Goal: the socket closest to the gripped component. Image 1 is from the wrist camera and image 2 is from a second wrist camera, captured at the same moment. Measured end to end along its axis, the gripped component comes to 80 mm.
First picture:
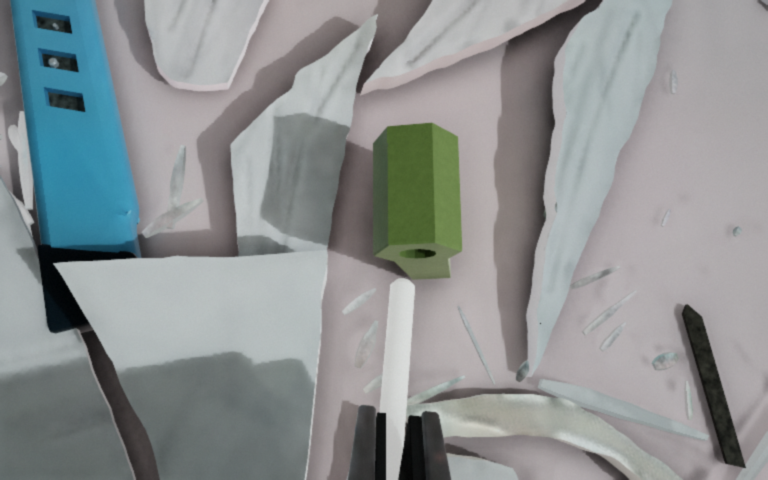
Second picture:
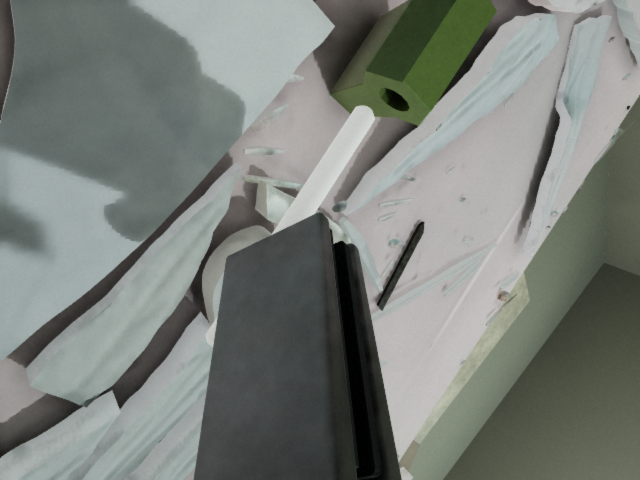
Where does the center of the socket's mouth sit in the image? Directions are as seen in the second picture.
[393, 100]
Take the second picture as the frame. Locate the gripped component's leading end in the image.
[367, 110]
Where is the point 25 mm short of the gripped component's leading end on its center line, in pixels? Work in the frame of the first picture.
[396, 367]
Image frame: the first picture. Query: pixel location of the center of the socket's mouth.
[417, 253]
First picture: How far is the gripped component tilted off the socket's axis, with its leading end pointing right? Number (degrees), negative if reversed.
+5
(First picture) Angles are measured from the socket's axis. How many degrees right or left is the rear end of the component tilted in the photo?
5° left.
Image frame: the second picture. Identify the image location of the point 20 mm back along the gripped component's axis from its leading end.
[332, 163]
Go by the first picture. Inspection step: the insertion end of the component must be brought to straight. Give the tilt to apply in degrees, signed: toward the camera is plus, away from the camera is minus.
8°
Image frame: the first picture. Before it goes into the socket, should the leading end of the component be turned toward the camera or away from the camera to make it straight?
toward
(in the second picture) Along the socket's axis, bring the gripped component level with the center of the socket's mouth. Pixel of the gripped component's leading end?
[380, 90]
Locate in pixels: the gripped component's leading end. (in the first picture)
[403, 280]
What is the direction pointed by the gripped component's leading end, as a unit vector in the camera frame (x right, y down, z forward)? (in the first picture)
[0.08, -0.91, 0.40]
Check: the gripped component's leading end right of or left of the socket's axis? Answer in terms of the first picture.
Left
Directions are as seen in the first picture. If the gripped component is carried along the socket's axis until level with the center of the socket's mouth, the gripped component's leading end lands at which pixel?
[402, 256]
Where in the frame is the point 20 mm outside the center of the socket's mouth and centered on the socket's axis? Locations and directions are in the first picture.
[418, 324]
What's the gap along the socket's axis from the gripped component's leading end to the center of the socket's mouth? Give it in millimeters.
7.1 mm
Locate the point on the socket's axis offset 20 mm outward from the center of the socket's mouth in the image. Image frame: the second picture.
[357, 155]
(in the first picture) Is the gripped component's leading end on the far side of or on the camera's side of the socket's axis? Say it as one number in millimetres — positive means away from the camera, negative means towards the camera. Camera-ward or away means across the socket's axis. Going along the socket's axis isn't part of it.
+2.6
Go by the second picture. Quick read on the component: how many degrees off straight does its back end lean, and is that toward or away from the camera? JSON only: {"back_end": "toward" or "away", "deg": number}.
{"back_end": "toward", "deg": 10}
